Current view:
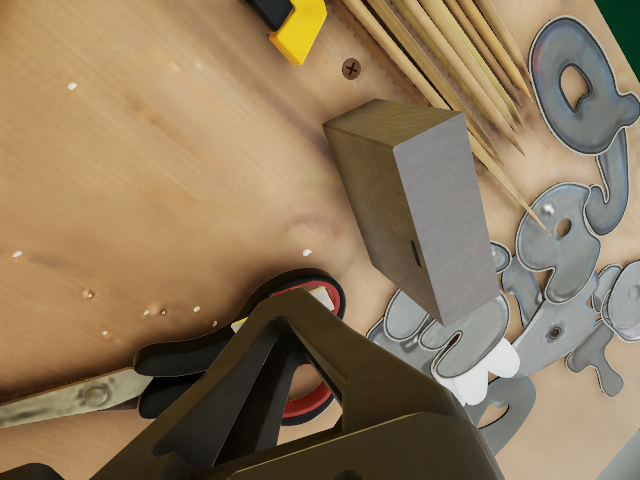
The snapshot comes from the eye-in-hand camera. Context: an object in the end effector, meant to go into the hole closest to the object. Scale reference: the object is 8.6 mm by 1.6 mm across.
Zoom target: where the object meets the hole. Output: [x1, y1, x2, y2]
[280, 190, 450, 360]
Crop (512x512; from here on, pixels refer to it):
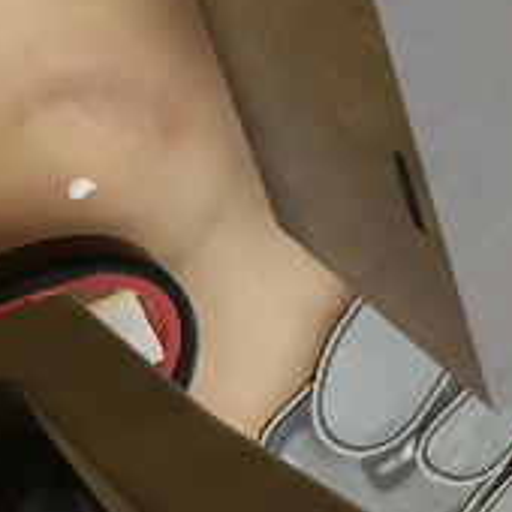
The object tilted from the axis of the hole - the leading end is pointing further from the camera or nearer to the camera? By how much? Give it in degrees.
12° nearer
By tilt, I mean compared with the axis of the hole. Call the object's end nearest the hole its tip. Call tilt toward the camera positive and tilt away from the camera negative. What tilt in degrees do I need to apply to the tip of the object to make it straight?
-12°
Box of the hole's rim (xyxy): [389, 146, 427, 235]
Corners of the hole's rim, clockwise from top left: (389, 146), (403, 155), (427, 235), (413, 225)
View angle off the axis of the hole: 70°
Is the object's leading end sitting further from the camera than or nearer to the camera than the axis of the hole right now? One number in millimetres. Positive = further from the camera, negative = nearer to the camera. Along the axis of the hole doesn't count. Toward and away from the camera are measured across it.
+9
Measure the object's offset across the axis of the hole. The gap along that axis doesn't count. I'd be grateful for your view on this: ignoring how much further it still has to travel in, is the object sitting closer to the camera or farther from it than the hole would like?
farther
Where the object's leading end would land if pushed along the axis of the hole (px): (377, 197)
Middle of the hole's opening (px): (408, 191)
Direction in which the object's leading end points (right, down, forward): [0.92, -0.39, -0.05]
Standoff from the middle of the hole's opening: 27 mm
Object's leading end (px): (149, 323)
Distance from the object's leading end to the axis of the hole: 9 mm
